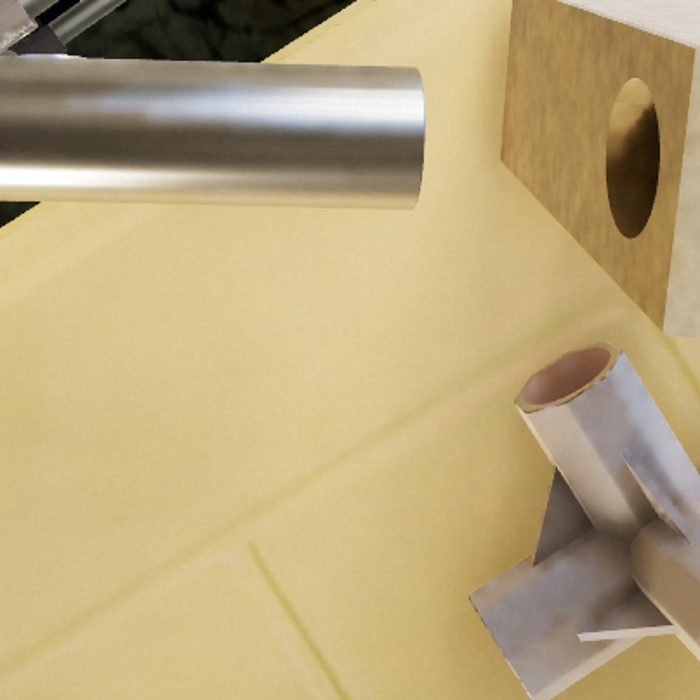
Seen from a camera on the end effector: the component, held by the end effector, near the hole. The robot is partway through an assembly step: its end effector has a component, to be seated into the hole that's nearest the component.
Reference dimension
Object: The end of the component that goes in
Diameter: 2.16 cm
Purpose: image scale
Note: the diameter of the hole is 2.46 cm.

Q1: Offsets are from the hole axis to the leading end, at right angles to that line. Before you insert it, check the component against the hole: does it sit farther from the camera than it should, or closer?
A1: Closer
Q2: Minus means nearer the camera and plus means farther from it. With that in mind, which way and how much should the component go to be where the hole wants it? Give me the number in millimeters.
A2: +2.0 mm
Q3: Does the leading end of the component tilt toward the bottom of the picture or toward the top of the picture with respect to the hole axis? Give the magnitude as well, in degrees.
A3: 0 deg
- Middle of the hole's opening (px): (630, 158)
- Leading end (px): (415, 138)
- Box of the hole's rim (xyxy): [605, 78, 660, 238]
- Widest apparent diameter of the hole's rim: 161 px
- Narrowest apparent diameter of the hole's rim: 54 px
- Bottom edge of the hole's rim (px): (628, 238)
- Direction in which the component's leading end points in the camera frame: [1.00, 0.02, 0.01]
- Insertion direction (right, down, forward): [1.00, 0.02, 0.03]
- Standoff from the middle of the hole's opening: 33.6 mm
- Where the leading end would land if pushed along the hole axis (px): (635, 143)
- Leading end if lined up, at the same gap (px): (413, 153)
